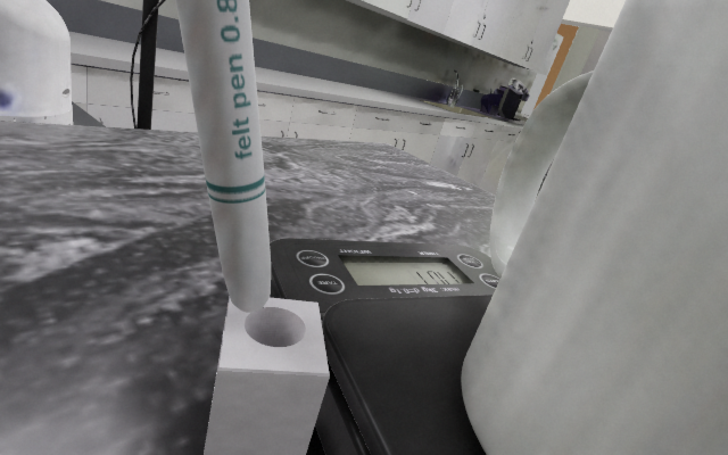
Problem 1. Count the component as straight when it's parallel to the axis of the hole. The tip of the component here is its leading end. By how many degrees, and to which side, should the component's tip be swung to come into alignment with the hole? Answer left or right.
13 degrees, left

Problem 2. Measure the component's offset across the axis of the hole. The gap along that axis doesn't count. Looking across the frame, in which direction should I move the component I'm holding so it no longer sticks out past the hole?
To the right.

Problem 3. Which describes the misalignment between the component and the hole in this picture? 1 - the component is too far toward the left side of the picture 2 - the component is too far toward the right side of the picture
1

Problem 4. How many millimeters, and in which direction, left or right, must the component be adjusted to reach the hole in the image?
6 mm, right

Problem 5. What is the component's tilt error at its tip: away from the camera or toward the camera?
The tip is off by 6° away from the camera.
